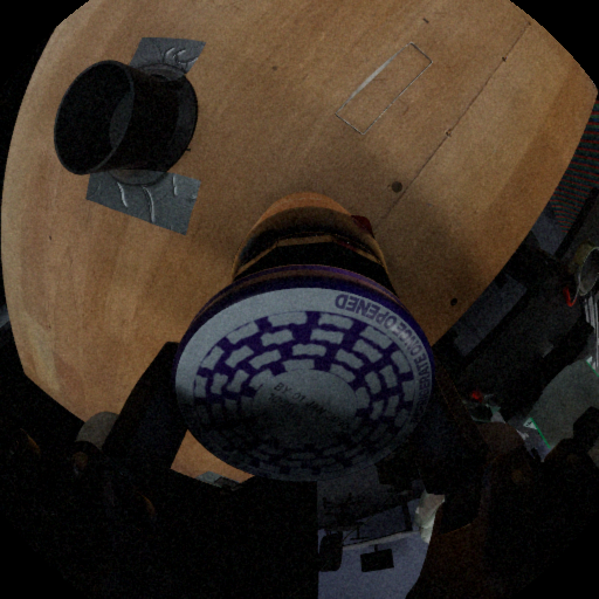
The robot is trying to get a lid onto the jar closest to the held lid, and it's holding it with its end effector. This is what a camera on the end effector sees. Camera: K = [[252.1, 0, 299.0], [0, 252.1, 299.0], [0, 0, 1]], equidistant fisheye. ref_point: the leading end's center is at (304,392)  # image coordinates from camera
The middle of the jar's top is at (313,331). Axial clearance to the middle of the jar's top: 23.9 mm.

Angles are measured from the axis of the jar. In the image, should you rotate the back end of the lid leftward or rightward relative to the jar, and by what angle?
Leftward, 2°
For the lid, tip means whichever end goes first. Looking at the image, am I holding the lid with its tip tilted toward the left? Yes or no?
Yes
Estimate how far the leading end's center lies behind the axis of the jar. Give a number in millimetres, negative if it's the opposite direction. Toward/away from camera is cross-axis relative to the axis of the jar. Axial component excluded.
2.5
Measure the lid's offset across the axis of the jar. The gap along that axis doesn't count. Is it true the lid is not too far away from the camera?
No
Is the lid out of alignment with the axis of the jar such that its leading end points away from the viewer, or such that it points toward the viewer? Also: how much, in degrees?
10° away
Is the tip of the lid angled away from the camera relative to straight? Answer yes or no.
yes
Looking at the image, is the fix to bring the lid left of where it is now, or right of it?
The fix is to bring it right.
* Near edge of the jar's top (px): (310,240)
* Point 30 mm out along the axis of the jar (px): (318,404)
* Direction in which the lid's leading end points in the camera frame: [-0.01, -0.33, 0.94]
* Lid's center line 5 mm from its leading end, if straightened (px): (304,407)
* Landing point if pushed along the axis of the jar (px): (303,337)
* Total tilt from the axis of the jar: 10°
